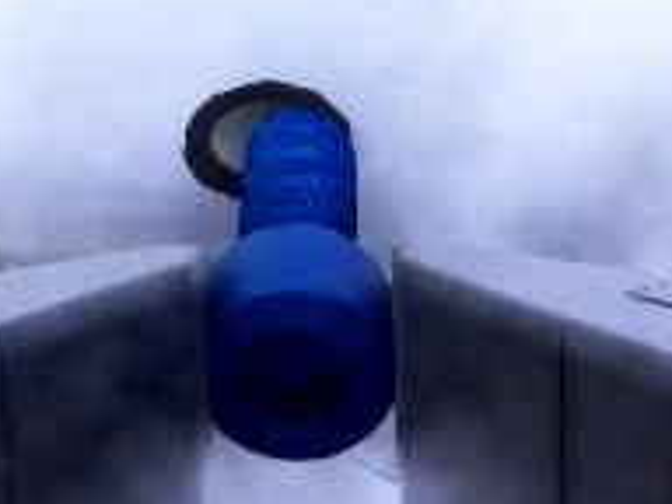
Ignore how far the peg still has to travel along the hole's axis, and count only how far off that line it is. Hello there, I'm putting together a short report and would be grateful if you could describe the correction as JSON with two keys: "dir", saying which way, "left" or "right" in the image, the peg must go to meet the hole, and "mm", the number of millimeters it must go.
{"dir": "left", "mm": 2.5}
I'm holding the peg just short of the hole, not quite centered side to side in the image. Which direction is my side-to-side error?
Rightward.
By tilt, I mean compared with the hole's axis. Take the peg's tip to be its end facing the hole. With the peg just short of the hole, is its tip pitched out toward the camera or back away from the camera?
Back away from the camera
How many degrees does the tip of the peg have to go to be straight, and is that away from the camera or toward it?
16°, toward the camera
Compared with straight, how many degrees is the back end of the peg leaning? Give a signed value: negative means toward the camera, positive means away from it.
-16°
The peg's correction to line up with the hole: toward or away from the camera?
Away
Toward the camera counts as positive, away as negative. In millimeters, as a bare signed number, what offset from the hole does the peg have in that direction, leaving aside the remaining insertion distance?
2.3
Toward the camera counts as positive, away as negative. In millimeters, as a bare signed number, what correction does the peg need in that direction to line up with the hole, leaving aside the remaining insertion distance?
-2.3
